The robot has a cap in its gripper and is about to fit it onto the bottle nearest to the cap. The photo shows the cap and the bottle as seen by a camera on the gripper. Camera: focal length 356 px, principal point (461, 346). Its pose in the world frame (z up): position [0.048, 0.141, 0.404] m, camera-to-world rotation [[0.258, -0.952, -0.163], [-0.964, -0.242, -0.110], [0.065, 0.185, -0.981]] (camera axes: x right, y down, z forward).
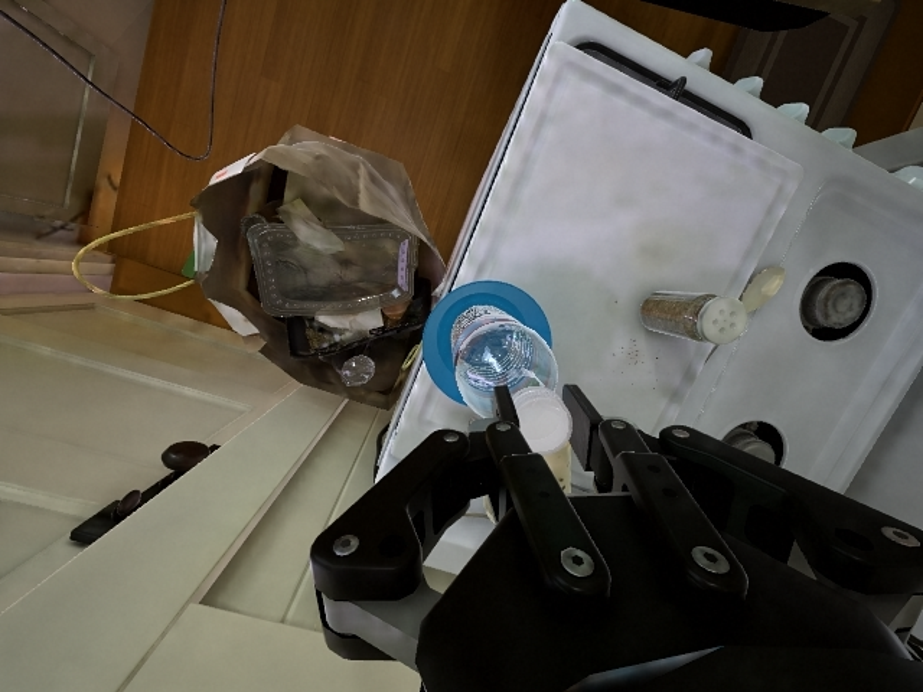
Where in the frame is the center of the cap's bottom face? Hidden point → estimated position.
(535, 415)
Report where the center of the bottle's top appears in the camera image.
(524, 400)
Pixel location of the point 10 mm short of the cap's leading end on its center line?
(539, 423)
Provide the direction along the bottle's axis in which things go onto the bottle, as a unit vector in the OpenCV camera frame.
[-0.07, -0.19, 0.98]
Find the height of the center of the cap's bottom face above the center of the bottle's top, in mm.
9.9
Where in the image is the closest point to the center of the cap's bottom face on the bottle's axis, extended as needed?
(529, 407)
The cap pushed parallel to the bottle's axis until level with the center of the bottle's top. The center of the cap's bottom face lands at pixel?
(529, 407)
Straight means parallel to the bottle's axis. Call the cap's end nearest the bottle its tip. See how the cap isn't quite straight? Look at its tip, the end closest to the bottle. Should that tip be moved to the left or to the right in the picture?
Left
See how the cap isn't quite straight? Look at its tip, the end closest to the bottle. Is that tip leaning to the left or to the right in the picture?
Right
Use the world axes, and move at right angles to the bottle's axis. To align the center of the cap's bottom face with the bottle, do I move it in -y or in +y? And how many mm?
3.9 mm +y
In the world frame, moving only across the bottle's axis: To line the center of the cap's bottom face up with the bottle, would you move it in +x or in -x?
+x
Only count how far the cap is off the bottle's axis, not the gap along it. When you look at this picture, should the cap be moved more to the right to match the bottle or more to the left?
left
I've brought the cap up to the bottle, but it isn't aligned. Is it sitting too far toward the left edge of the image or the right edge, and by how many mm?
The right edge, 2.9 mm
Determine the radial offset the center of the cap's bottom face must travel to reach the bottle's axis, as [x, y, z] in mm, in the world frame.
[3.3, 3.9, 0.0]
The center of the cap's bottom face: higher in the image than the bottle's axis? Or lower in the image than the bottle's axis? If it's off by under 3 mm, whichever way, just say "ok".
Lower
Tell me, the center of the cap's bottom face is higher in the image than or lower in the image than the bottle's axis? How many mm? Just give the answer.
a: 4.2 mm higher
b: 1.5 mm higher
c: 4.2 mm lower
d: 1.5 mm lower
c
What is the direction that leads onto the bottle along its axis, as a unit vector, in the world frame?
[0.00, 0.00, -1.00]
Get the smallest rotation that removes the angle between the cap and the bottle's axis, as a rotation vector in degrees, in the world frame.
[5, -1, 0]
